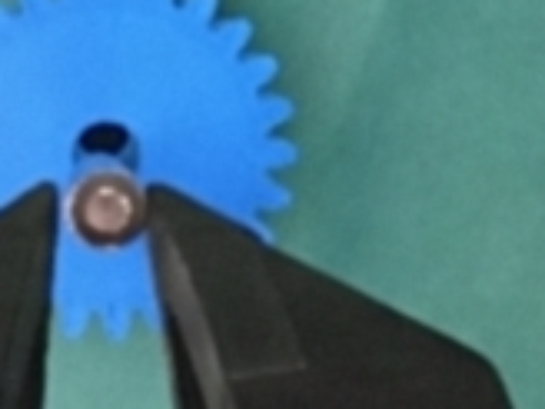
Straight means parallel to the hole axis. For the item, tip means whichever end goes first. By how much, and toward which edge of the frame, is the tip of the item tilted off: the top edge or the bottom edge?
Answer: 4.5° toward the bottom edge
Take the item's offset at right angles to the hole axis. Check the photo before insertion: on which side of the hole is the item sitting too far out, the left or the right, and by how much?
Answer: The left, 2.0 mm
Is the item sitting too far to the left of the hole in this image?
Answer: Yes
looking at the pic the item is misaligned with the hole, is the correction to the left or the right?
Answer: to the right
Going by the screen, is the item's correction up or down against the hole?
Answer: The correction is up on the screen.
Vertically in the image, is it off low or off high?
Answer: Low
